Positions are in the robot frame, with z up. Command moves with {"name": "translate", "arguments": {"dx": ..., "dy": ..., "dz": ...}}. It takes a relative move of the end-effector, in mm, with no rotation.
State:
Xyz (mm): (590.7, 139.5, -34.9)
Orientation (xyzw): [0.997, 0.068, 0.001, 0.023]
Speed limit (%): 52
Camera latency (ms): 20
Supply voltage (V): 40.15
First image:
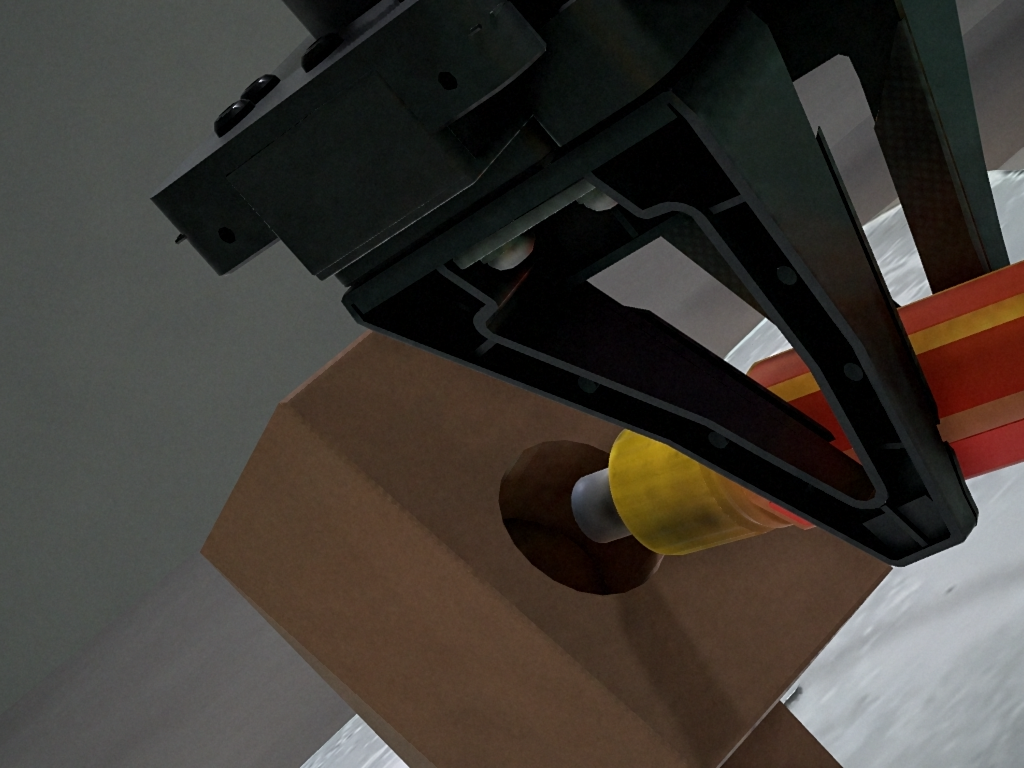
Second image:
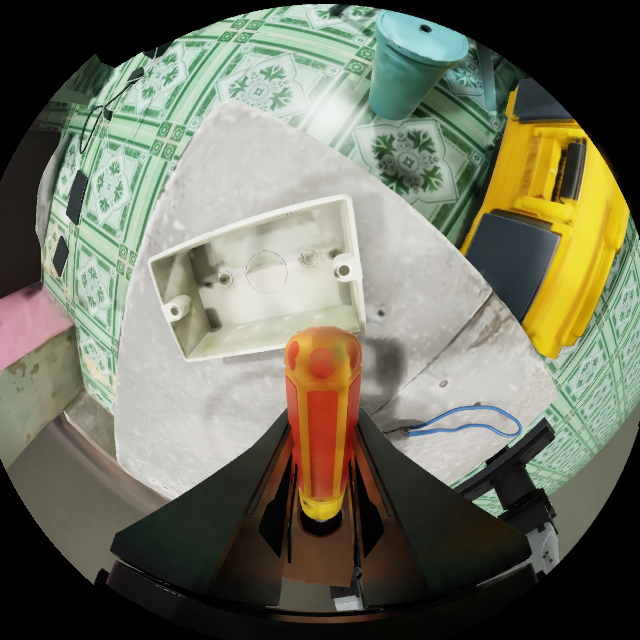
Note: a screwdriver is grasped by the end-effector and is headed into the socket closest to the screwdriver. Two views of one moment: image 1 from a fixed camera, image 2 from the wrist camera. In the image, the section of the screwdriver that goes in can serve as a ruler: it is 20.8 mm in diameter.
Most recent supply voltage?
40.15 V
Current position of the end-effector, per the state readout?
(590.7, 139.5, -34.9)
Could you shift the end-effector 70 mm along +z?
{"name": "translate", "arguments": {"dx": 0.0, "dy": 0.0, "dz": 70.0}}
